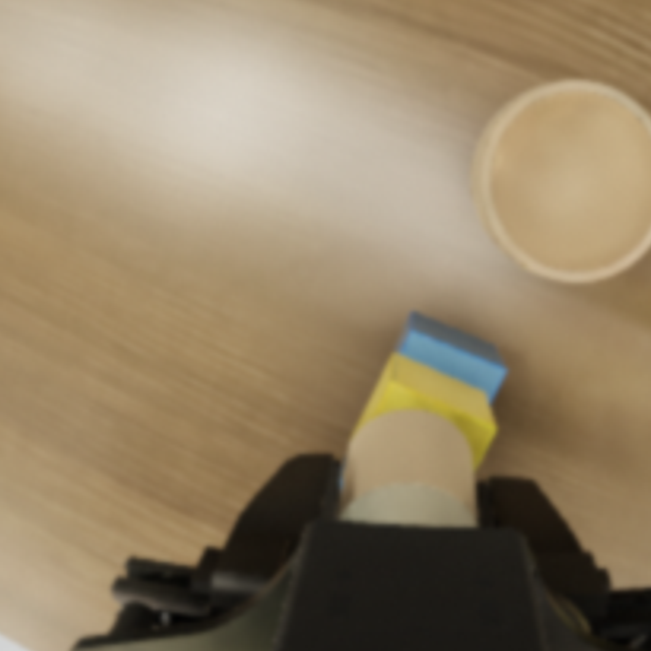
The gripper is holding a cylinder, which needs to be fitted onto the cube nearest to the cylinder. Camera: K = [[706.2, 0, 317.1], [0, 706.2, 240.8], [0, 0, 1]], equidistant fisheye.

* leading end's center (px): (409, 461)
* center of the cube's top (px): (419, 455)
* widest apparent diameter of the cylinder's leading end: 125 px
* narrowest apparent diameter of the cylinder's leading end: 101 px
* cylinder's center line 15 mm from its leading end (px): (407, 498)
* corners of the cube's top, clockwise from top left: (390, 379), (500, 427), (445, 525), (339, 480)
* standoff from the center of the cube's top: 4 mm
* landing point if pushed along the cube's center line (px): (409, 455)
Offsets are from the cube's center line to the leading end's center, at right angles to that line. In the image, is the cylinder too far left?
Yes
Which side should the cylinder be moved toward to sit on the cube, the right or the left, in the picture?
right
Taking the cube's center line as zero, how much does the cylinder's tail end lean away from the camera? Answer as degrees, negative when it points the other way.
+11
